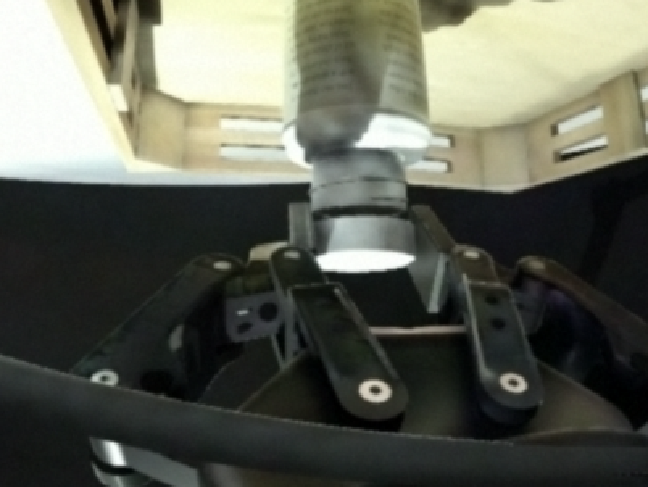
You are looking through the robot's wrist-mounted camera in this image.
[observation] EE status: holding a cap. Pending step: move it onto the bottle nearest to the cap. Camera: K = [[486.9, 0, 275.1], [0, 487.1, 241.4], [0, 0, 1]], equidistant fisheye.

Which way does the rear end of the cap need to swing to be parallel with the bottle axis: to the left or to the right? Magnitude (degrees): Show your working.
Leading end at [359, 230]
10 mm back along its center line: [359, 258]
If it were straight, that would be at [359, 259]
The difference has a component of 0.5 px to the right
At about 2.86 px/mm, that's 0.5 / 2.86 = 0.2 mm
Its rear end leans asin(0.2 / 10) = 1° that way, so its leading end points to the left
=> 1 deg left

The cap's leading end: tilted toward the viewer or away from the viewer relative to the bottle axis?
Away
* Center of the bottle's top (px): [359, 212]
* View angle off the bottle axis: 82 deg
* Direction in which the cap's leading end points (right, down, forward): [0.01, -0.98, 0.22]
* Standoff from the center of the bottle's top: 7.1 mm
